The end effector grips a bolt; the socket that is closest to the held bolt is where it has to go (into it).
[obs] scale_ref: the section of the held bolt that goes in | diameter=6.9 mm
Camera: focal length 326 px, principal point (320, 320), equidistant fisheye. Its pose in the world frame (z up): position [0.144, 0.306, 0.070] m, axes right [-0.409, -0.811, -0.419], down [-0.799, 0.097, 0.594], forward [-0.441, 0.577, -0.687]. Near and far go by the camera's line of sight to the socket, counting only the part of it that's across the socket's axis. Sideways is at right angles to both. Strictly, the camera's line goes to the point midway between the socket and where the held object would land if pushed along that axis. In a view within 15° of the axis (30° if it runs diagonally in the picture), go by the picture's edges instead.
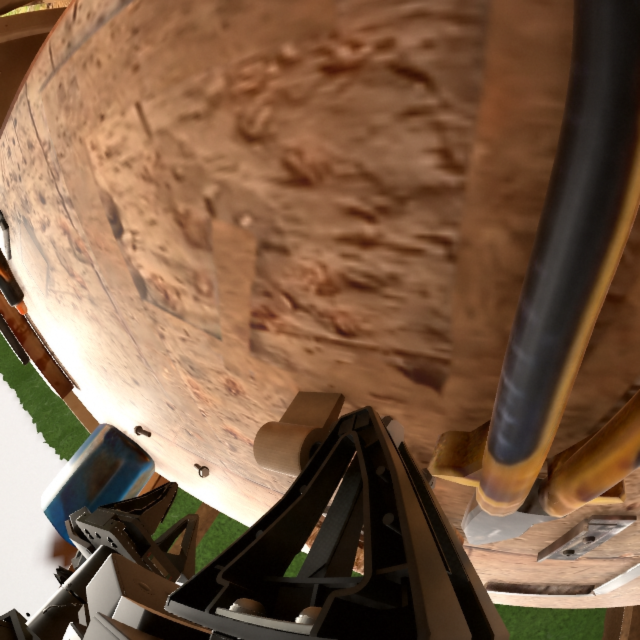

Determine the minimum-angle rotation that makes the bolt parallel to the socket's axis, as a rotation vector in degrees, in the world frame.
[3, 0, -4]

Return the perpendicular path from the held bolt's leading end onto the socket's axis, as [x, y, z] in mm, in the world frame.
[1.9, 0.0, 12.4]

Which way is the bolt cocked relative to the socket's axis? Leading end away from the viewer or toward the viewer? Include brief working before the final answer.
If it were straight, the bolt would be seen about 57° from end-on
It's seen about 52° from end-on
Its tail end leans 57 - 52 = 5° toward the viewer, so its leading end points away from the viewer
=> away

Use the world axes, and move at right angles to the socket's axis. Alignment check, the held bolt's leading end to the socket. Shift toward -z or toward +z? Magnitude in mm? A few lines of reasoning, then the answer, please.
Move toward the bottom of the picture ≈ 9.6 mm, along [-0.52, 0.00, 0.85]
Move away from the viewer ≈ -8.1 mm, along [-0.85, 0.00, -0.52]
z: 9.6 × 0.85 + -8.1 × -0.52 = 12.4 mm
=> 12.4 mm +z

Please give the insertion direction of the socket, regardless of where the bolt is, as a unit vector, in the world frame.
[0.00, 1.00, 0.00]

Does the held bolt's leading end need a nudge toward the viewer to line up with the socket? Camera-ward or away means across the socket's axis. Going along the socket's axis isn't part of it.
yes

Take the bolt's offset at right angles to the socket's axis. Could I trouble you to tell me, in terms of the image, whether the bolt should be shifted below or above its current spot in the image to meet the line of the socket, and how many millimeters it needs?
Below, 9.6 mm

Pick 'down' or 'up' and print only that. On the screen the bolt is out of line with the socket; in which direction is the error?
up

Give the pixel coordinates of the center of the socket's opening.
(316, 454)

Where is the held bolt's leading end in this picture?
(334, 429)

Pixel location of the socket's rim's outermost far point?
(323, 454)

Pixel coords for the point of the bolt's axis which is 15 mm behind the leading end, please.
(368, 433)

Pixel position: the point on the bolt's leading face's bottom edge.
(332, 439)

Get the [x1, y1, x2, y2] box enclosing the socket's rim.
[309, 442, 323, 465]

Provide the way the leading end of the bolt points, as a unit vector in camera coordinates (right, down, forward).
[-0.76, 0.11, 0.64]

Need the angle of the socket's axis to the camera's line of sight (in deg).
55

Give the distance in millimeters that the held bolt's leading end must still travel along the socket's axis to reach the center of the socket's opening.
0.3 mm

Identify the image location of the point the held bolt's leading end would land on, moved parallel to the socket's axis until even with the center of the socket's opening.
(333, 429)
